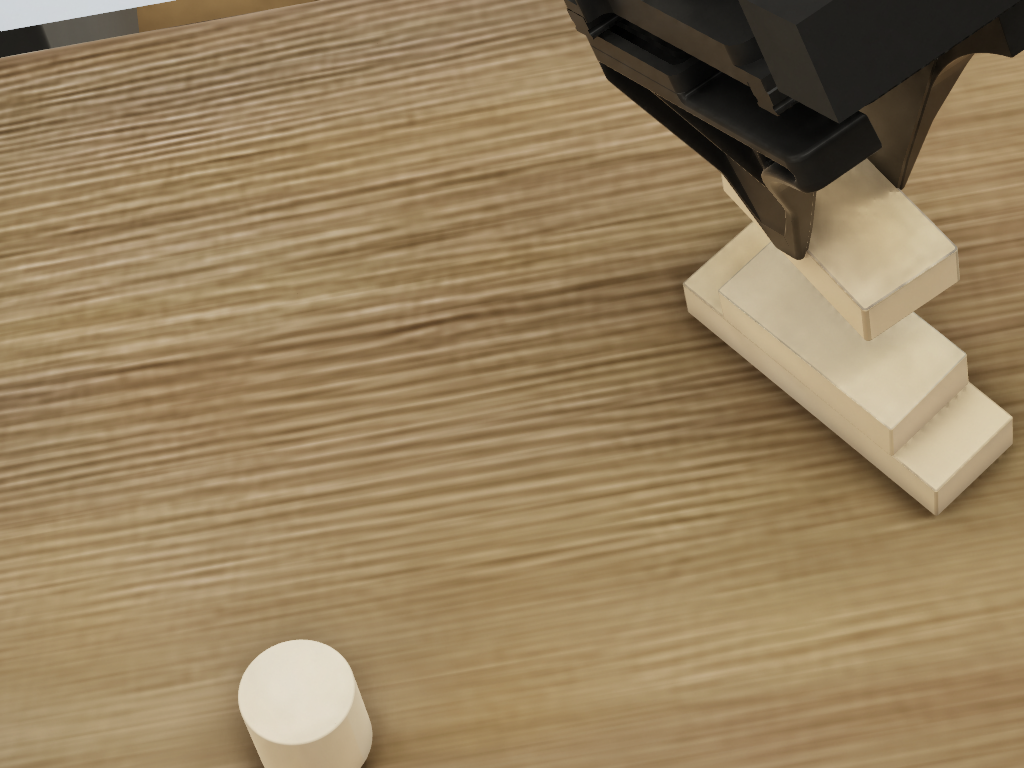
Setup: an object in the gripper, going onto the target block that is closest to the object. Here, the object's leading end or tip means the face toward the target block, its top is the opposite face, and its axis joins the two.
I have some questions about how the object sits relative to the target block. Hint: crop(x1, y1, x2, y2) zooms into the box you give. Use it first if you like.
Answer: crop(514, 70, 1024, 580)
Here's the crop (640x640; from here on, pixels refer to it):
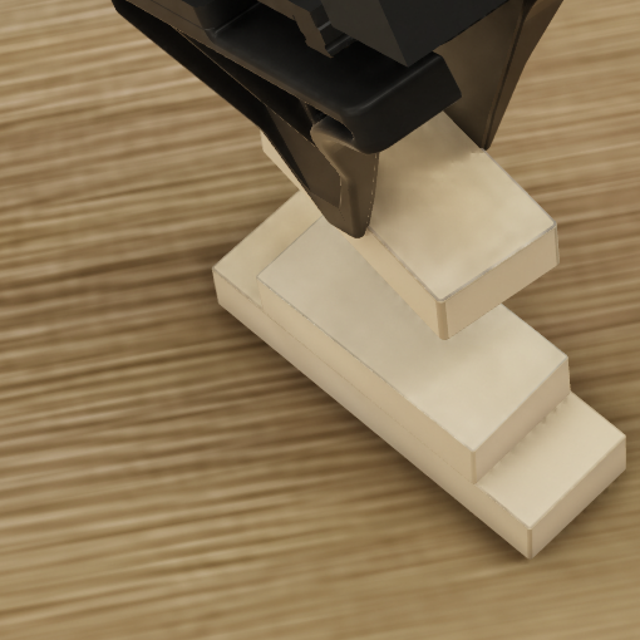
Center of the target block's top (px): [411, 316]
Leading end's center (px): [409, 205]
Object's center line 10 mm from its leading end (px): [406, 177]
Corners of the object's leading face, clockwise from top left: [260, 149], [376, 72], [561, 263], [443, 343]
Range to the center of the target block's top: 103.2 cm
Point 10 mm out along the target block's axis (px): [409, 292]
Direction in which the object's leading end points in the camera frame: [0.12, 0.53, 0.84]
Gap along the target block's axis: 25 mm
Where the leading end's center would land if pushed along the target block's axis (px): [414, 267]
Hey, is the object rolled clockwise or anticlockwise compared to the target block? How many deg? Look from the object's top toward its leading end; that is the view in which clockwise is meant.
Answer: Clockwise, 9°
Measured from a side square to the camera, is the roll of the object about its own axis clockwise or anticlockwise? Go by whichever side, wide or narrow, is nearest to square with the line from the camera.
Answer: Anticlockwise
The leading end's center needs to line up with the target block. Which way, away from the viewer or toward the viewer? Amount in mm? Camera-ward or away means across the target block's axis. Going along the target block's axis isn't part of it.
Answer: Toward, 11 mm
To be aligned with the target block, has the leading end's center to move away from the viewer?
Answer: No
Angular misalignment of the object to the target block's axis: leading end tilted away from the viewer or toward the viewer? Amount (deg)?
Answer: Toward, 3°
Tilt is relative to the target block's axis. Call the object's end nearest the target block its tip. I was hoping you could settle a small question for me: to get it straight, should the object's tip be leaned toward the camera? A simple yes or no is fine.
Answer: No
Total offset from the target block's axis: 12 mm
